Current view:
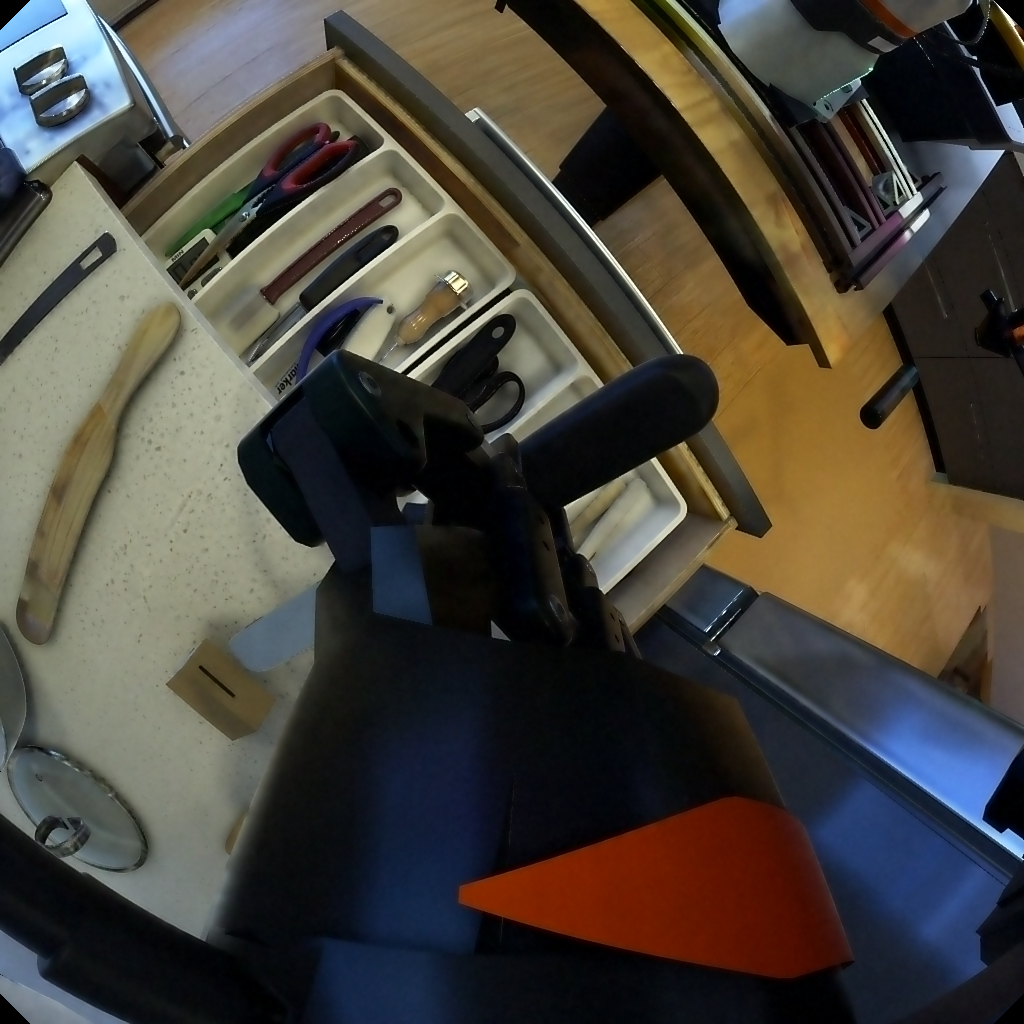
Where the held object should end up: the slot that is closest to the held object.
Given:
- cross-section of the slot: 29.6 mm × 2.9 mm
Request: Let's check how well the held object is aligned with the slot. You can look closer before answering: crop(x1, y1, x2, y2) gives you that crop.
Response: crop(120, 560, 310, 750)
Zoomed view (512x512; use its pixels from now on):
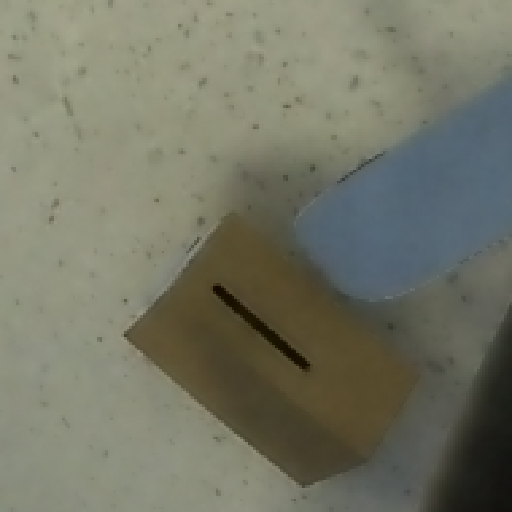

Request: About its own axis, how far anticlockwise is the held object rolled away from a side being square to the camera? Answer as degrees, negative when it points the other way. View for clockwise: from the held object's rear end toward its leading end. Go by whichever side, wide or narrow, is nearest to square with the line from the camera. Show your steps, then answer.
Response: Across its leading end, its midline runs from [299, 251] to [338, 292]
Square to the camera, that would run from [304, 247] to [334, 296]
So it's rolled about 14° anticlockwise
Answer: 14

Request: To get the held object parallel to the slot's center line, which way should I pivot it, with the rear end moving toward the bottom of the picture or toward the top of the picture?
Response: down

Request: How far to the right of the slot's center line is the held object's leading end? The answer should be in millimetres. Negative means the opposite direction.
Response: 3.5

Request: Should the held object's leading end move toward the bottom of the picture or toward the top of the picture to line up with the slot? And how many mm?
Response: down, 10.5 mm

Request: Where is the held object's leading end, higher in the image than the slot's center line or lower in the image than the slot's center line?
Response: higher

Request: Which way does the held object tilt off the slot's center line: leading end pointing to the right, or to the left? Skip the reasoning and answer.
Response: left

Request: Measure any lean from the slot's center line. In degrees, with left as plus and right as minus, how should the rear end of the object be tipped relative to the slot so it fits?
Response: +6°

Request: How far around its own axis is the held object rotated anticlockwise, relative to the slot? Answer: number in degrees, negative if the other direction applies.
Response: -4

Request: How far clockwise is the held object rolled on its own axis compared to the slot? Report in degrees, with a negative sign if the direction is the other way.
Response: 4

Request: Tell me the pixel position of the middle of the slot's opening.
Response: [261, 328]

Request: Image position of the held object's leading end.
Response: [319, 272]

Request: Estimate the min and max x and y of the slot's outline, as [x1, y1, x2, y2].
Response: [212, 285, 310, 370]

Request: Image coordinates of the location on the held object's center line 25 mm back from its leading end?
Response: [372, 237]

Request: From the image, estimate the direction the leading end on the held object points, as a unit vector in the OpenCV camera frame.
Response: [-0.81, 0.48, 0.34]

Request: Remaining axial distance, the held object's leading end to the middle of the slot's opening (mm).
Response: 22.1 mm

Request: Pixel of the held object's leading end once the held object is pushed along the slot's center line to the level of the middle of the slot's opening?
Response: [288, 295]

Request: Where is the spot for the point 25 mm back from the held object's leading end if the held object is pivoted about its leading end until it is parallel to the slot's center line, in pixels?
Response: [360, 241]
